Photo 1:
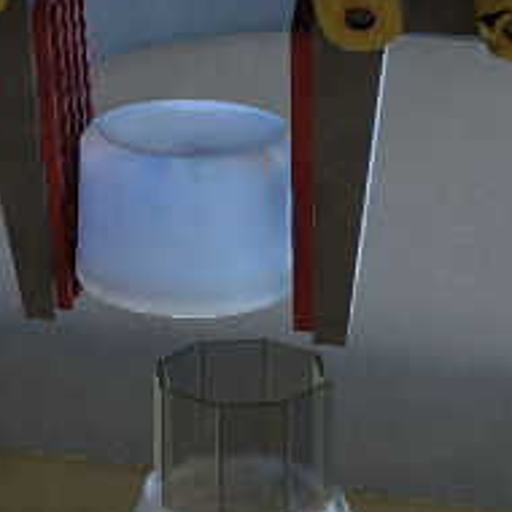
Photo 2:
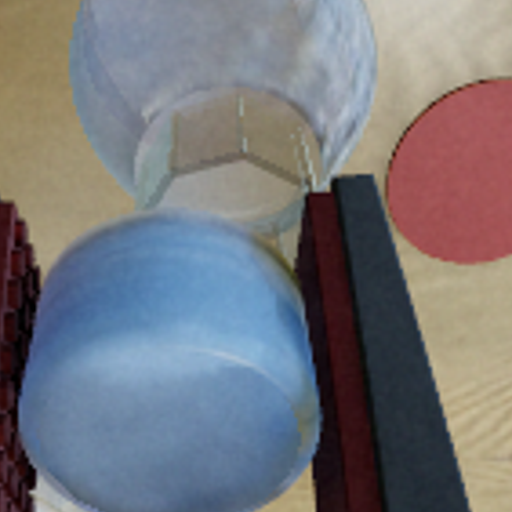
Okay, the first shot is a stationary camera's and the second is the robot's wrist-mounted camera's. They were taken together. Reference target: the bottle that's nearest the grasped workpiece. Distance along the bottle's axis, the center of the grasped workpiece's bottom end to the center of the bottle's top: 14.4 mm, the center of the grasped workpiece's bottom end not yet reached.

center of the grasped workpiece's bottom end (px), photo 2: (171, 314)
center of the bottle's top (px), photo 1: (242, 371)
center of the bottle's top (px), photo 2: (231, 237)

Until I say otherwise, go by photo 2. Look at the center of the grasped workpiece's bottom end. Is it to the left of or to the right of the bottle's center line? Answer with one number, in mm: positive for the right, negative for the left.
-8

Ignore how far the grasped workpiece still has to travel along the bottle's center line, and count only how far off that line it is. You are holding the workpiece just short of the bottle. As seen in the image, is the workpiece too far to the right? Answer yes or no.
No

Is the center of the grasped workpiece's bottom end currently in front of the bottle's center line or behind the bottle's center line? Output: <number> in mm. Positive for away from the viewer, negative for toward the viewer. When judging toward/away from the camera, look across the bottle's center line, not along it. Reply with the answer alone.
2

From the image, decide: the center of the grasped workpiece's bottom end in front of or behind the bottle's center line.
behind
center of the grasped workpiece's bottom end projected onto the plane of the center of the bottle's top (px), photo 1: (188, 373)
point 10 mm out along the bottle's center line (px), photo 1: (243, 306)

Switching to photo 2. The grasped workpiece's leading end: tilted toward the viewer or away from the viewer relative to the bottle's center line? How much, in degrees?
away, 0.1 degrees
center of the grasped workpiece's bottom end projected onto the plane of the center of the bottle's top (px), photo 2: (174, 249)
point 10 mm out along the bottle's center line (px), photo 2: (233, 280)
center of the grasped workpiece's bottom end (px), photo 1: (188, 279)
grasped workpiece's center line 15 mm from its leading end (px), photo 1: (190, 179)
